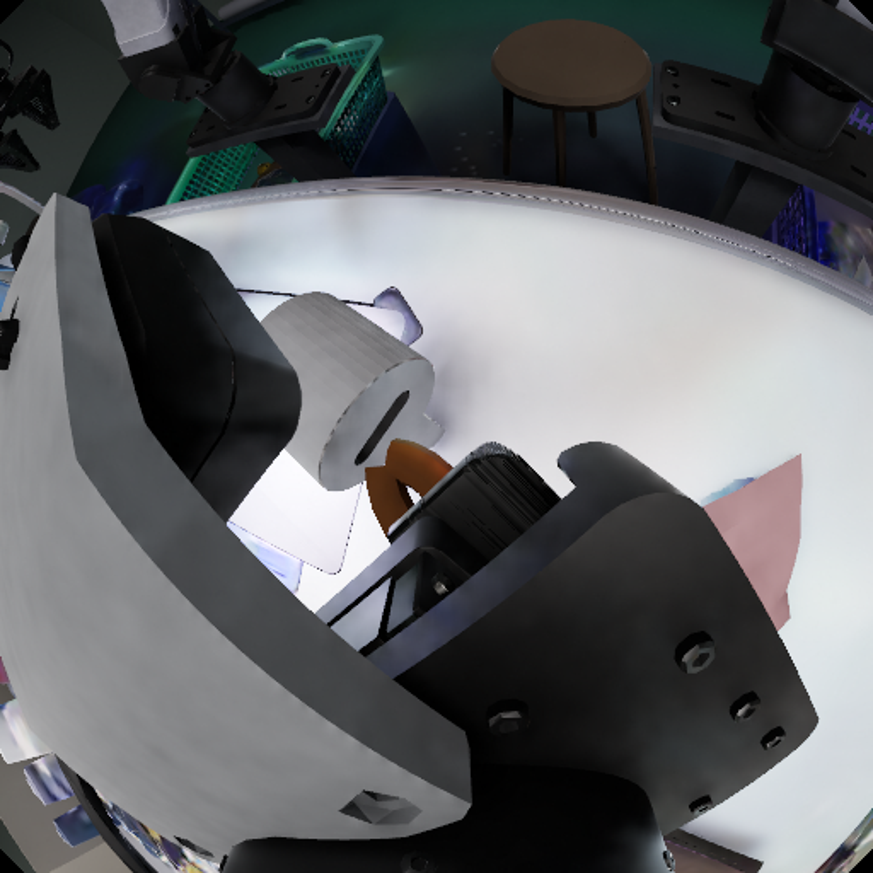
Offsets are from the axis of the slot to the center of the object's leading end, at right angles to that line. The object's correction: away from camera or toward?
Away from the camera.
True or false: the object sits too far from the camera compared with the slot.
False
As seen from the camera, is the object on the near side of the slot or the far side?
near
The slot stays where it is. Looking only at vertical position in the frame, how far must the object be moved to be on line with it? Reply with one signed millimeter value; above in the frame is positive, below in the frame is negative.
+7 mm
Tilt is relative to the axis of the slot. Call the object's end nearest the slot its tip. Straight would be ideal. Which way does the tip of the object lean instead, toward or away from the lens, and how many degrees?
Away from the lens, 3°
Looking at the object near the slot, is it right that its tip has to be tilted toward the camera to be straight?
Yes
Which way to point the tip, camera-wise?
Toward the camera.
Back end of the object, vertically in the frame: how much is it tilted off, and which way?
11°, down
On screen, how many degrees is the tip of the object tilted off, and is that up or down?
11°, up
